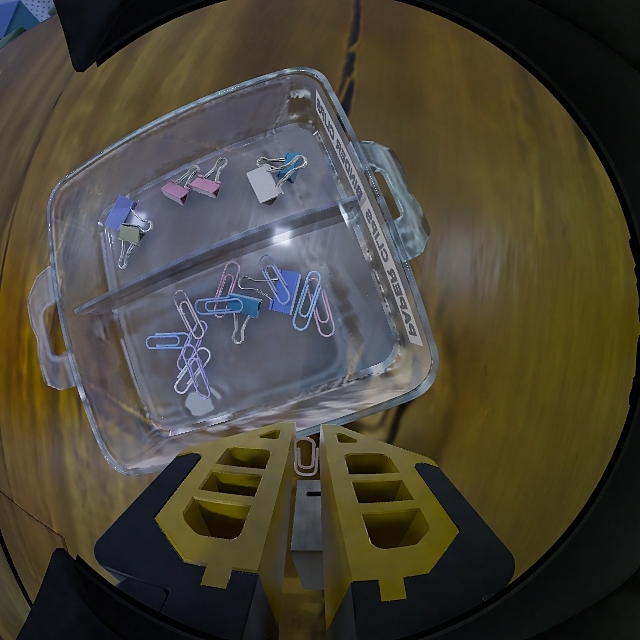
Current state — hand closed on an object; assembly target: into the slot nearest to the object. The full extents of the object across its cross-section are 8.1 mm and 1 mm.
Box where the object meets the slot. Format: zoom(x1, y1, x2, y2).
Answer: zoom(220, 390, 350, 520)
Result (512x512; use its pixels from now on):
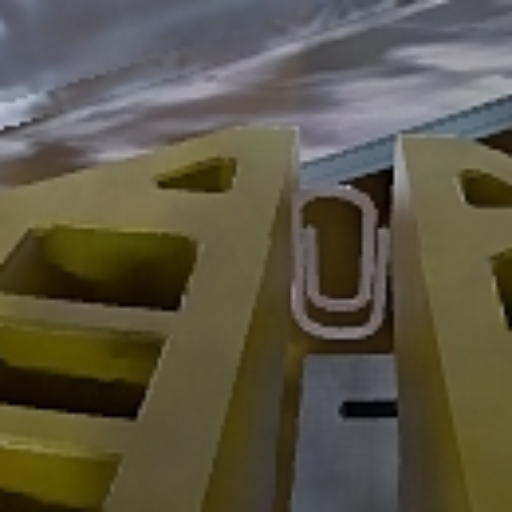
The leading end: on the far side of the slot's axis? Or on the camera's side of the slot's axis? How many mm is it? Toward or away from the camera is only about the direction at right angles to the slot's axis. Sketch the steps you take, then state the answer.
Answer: Leading end at (337, 335), slot at (389, 408)
Gap along the axis ≈ 2.3 mm
Pushed straight in, it lands at (340, 350)
Its miss has a component of 64.0 px away from the camera
Scale that way ≈ 8.02 px/mm
Offset = 64.0 / 8.02 = 8.0 mm
So: Far side, 8.0 mm
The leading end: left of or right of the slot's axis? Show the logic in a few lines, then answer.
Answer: Leading end at (337, 335), slot at (389, 408)
Gap along the axis ≈ 2.3 mm
Pushed straight in, it lands at (340, 350)
Its miss has a component of 41.0 px left
Scale that way ≈ 10.83 px/mm
Offset = 41.0 / 10.83 = 3.8 mm
So: Left
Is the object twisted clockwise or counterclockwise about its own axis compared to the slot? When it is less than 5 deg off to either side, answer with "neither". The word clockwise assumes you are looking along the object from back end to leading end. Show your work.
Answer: Across its leading end, its midline runs from (306, 333) to (369, 337)
Matched to the slot, that would run from (306, 334) to (369, 336)
So it's rolled about 1° clockwise
So: neither
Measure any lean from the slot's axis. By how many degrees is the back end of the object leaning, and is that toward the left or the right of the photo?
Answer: 4°, toward the right.
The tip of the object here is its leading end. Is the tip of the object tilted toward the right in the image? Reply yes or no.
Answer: no
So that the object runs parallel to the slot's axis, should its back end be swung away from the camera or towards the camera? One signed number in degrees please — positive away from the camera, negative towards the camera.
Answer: 19
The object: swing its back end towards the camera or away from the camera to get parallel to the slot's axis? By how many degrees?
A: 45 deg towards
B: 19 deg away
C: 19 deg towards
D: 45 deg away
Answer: B
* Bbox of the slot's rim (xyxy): [338, 398, 441, 419]
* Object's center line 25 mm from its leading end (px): (339, 211)
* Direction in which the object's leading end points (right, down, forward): [-0.04, 0.78, 0.62]
